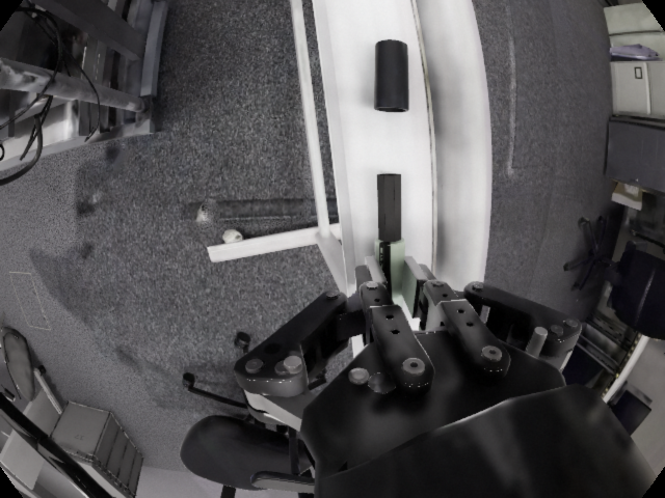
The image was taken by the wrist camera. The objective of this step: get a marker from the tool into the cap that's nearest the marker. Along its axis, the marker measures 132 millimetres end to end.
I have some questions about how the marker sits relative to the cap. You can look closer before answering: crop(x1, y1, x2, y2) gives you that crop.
crop(320, 80, 500, 260)
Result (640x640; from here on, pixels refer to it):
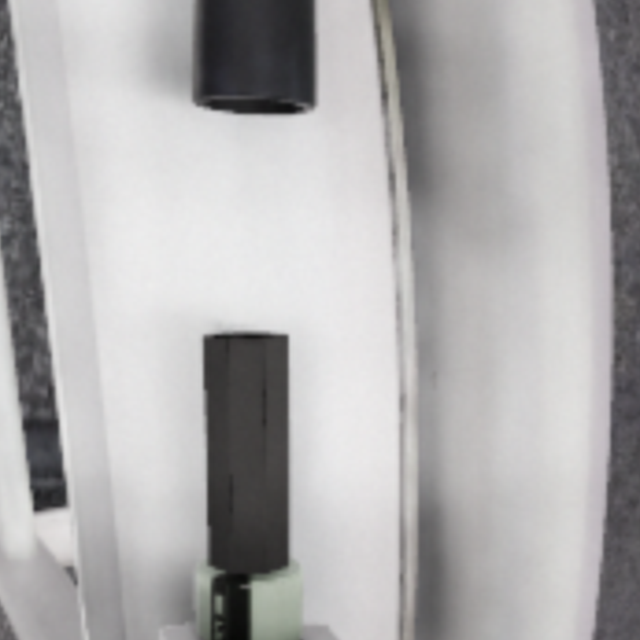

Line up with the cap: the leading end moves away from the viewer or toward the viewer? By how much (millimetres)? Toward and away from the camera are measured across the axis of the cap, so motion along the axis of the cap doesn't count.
Hard to tell from this view: probably between 0.0 mm and 15.0 mm away. A closer look or another angle would help.

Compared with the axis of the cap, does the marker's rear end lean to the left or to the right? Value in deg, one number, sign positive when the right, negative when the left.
5

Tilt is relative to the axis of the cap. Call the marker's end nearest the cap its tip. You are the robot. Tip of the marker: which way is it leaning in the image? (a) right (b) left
b

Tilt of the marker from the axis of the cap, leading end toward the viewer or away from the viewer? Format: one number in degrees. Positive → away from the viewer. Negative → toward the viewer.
0

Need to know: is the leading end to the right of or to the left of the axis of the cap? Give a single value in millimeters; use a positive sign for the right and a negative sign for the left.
-0.1

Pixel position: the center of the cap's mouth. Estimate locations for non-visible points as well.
[253, 106]

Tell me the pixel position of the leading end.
[245, 335]

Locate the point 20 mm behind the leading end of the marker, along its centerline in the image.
[248, 463]

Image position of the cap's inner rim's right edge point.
[304, 109]

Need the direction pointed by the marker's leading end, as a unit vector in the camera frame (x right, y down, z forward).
[-0.07, -0.94, -0.33]

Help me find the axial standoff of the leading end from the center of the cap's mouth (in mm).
35.5

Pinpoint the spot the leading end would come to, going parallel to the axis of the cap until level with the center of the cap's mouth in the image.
[253, 104]

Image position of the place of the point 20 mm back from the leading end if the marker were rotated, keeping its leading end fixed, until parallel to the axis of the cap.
[237, 462]
